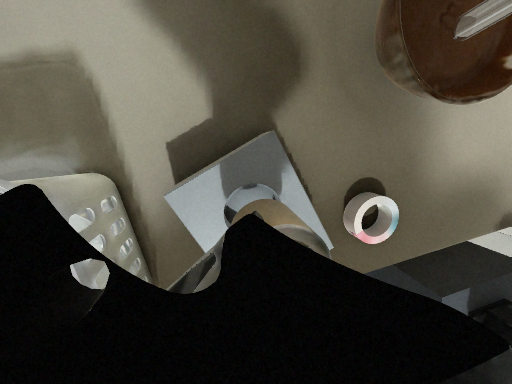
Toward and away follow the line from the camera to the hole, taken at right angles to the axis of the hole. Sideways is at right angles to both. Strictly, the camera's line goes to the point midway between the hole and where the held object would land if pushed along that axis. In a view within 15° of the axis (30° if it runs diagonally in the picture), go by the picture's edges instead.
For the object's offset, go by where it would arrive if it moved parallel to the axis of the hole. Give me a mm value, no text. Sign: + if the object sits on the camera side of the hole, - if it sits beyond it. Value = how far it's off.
-4

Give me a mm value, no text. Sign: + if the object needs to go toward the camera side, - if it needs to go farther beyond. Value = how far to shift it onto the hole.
4

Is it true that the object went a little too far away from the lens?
Yes
